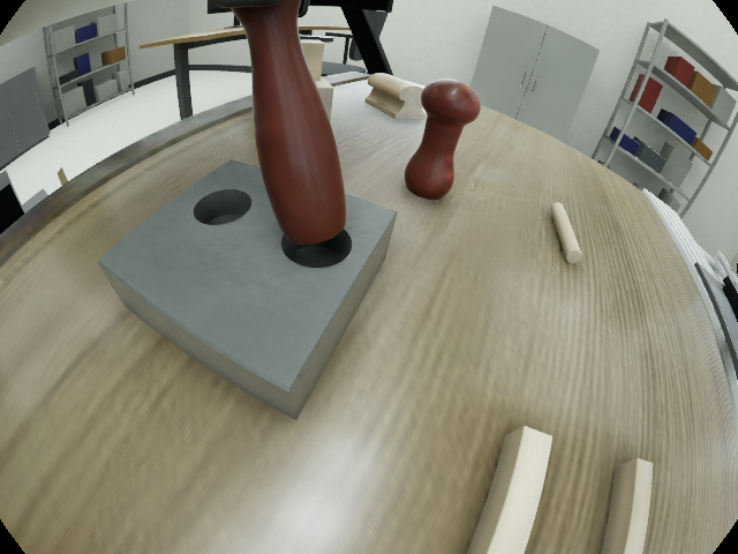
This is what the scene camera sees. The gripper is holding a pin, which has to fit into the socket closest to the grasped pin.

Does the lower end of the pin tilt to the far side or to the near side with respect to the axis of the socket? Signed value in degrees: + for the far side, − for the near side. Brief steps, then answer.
If it were straight, the pin would be seen about 51° from end-on
It's seen about 63° from end-on
Its tail end leans 63 - 51 = 12° to the far side, so its lower end points to the near side
=> -12

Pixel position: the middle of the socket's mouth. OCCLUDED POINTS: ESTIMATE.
(316, 241)

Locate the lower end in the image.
(315, 229)

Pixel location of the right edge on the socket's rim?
(352, 243)

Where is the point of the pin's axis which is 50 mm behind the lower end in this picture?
(273, 34)

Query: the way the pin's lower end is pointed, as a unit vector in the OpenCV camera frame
[0.12, 0.78, 0.62]

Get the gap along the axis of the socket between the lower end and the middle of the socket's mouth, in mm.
4.1 mm

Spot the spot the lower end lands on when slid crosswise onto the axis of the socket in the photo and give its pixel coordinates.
(317, 230)

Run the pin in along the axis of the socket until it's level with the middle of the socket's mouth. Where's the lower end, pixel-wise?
(315, 240)

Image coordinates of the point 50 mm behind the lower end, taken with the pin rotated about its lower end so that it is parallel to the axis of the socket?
(332, 25)
